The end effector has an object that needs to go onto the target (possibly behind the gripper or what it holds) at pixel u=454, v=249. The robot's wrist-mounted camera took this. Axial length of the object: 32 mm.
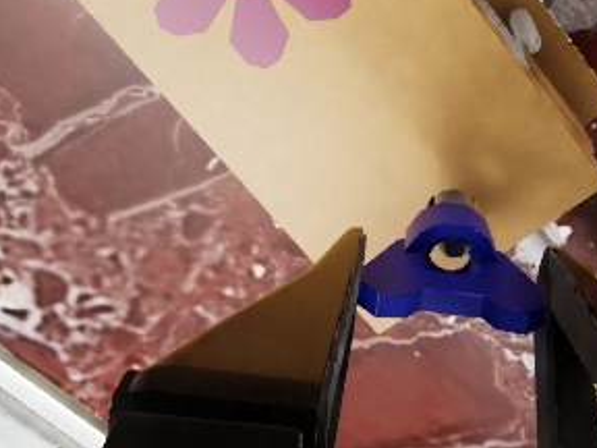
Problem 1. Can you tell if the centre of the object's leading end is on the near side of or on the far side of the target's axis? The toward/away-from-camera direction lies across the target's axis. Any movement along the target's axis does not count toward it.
Near side
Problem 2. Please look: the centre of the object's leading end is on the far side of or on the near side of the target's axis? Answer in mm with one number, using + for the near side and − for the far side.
3
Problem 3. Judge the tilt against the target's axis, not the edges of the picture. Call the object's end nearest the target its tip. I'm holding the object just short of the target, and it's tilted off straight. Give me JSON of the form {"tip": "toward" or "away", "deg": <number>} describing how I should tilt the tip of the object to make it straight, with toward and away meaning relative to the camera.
{"tip": "toward", "deg": 9}
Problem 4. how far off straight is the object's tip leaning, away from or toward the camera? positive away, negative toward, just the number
+9°
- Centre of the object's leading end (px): x=448, y=244
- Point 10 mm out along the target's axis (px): x=456, y=274
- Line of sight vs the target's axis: 34°
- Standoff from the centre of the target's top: 2 mm
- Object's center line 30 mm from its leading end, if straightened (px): x=452, y=331
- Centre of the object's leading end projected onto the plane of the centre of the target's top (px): x=448, y=239
